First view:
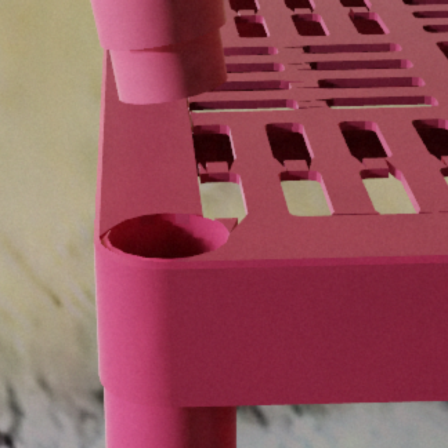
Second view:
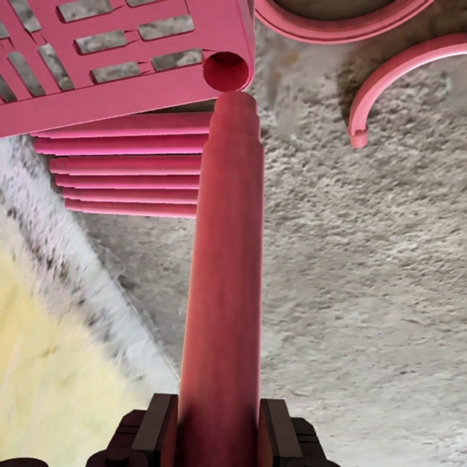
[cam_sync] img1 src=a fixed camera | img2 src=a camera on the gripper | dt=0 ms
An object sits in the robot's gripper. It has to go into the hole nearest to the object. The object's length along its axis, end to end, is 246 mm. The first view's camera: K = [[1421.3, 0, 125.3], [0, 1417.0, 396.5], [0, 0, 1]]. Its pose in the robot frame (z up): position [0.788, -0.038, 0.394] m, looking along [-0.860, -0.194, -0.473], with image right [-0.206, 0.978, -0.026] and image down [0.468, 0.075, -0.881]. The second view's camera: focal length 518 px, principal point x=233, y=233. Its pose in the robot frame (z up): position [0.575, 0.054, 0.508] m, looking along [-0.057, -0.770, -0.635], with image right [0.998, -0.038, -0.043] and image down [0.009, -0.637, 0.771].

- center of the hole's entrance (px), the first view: x=168, y=235
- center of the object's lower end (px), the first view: x=172, y=87
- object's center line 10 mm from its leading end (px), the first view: x=161, y=26
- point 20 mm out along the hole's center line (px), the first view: x=166, y=125
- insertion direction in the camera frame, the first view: [0.03, 0.88, 0.47]
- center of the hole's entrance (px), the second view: x=225, y=72
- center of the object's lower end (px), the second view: x=236, y=106
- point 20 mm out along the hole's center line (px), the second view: x=223, y=98
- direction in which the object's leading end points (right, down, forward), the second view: [0.05, -0.87, 0.49]
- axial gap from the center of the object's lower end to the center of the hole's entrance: 28 mm
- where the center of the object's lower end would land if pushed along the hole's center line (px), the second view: x=238, y=67
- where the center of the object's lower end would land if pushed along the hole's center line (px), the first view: x=174, y=249
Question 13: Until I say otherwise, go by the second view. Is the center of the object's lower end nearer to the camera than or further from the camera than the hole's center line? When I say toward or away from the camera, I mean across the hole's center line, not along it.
nearer
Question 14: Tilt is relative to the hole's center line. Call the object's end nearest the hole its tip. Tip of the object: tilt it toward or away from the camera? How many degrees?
Away, 10°
